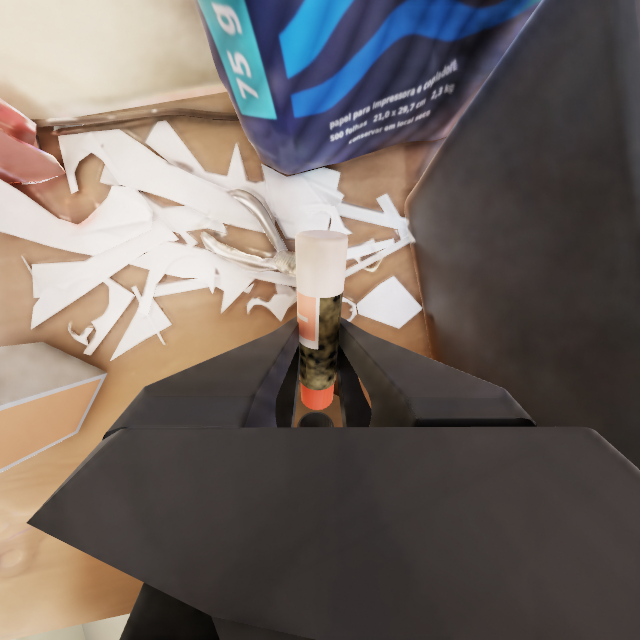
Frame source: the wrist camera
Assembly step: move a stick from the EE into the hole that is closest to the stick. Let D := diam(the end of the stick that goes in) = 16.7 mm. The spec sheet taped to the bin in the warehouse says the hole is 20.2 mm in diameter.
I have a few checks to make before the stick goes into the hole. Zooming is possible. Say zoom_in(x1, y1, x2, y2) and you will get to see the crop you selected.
zoom_in(230, 270, 450, 490)
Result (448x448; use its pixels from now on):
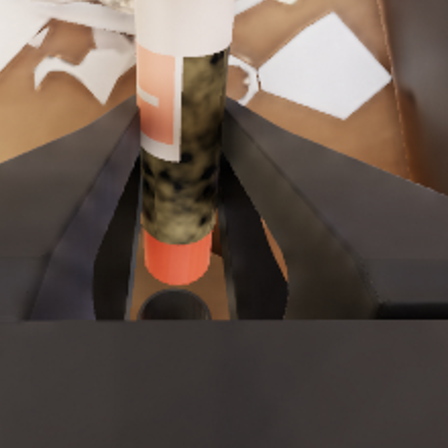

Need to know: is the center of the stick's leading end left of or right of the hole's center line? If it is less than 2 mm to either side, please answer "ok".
ok

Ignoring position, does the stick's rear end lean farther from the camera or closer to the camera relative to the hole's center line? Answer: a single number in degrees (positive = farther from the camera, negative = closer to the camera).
0

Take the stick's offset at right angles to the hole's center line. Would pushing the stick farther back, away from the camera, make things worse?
No

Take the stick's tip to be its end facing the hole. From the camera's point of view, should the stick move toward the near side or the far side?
Toward the far side.

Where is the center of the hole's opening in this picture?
[174, 320]

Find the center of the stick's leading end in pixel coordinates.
[177, 259]

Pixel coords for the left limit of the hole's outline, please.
[140, 319]

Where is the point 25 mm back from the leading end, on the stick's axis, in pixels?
[179, 185]

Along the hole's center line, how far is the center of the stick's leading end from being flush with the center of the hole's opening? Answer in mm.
29.4 mm

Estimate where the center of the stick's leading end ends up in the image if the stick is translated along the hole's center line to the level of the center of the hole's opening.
[175, 327]
